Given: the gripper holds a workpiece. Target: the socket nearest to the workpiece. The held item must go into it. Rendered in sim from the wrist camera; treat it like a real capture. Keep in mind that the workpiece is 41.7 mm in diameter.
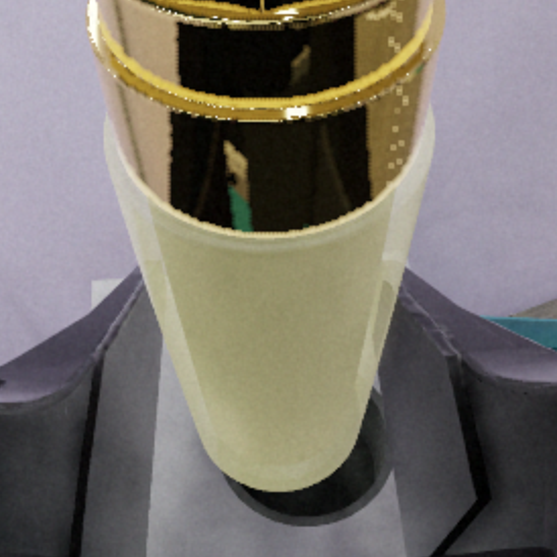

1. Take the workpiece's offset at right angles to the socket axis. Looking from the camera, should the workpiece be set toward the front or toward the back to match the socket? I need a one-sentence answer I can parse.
It should be set toward the front.

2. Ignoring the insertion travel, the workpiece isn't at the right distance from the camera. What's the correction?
Bring it closer to the camera.

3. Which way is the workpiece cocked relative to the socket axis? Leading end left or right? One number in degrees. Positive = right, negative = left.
-1

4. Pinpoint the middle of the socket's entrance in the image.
[306, 439]

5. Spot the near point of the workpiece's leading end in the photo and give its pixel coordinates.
[280, 492]

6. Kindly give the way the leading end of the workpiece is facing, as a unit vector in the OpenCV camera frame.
[0.00, 0.65, 0.76]

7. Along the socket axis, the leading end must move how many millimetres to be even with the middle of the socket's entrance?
9.1 mm

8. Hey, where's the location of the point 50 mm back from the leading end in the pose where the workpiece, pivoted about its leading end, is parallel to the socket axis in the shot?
[272, 329]

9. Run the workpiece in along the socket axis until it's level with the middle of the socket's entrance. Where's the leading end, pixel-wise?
[279, 426]
